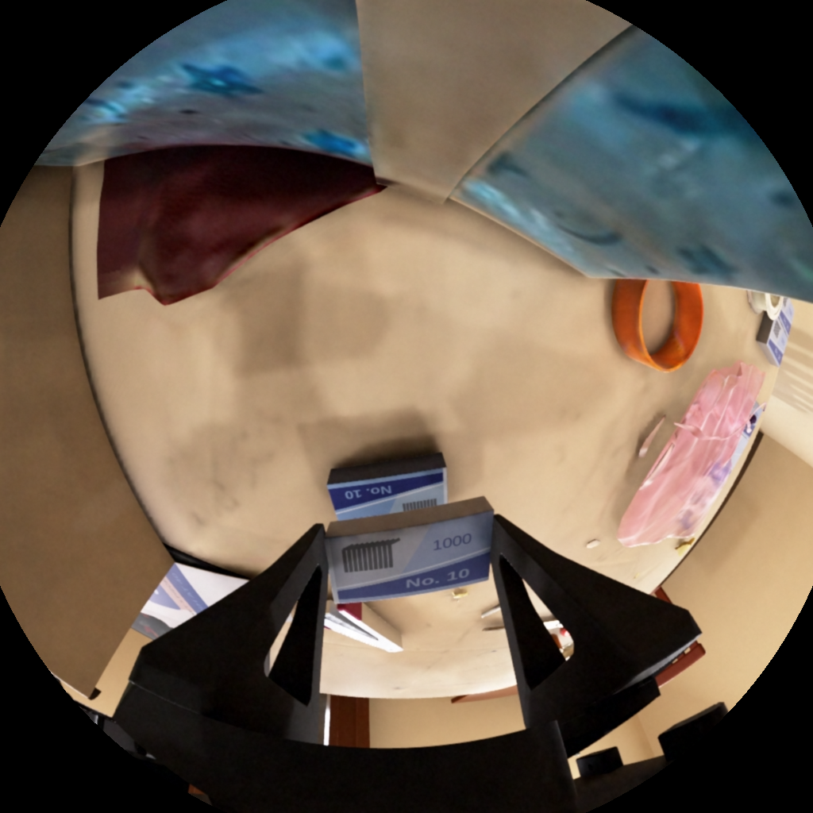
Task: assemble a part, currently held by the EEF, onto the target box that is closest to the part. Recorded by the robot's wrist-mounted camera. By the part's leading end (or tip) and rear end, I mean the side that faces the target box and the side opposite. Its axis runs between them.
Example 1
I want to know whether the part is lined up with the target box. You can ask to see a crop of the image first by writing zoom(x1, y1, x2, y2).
zoom(300, 400, 530, 630)
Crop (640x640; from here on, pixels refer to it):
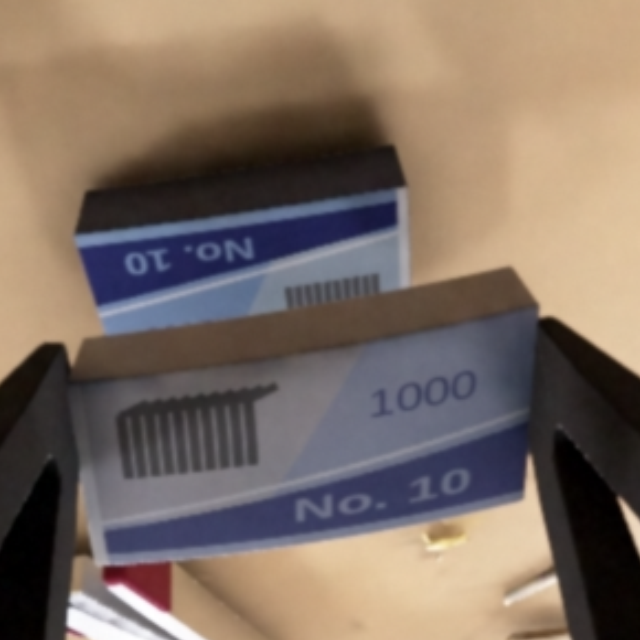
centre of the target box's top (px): [252, 295]
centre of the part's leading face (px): [298, 404]
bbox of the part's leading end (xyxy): [83, 264, 510, 512]
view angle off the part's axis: 33 degrees
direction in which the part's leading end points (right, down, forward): [-0.05, -0.12, 0.99]
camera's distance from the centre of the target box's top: 14.3 cm
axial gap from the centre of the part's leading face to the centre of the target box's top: 24.7 mm
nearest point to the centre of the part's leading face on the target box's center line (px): [257, 406]
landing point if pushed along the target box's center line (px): [288, 293]

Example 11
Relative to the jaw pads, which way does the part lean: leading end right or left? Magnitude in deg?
0 degrees

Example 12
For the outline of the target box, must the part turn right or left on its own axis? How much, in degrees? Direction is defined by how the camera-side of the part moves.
0 degrees

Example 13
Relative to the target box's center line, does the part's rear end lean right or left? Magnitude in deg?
1 degree left

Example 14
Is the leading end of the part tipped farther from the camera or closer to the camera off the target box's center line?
farther

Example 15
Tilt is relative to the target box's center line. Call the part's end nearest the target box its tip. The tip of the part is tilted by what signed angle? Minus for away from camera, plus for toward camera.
-16°

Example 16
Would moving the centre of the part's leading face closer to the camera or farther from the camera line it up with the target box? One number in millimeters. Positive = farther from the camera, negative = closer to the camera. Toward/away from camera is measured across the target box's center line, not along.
-0.2
